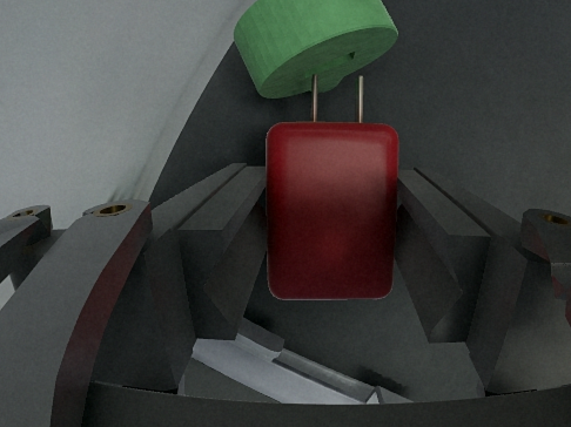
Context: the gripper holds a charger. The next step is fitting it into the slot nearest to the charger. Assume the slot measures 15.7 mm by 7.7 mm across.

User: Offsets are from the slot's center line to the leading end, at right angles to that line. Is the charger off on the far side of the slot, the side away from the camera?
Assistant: No
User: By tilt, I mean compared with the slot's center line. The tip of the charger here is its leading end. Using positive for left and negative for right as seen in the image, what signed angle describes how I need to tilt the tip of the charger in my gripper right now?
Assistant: 25°
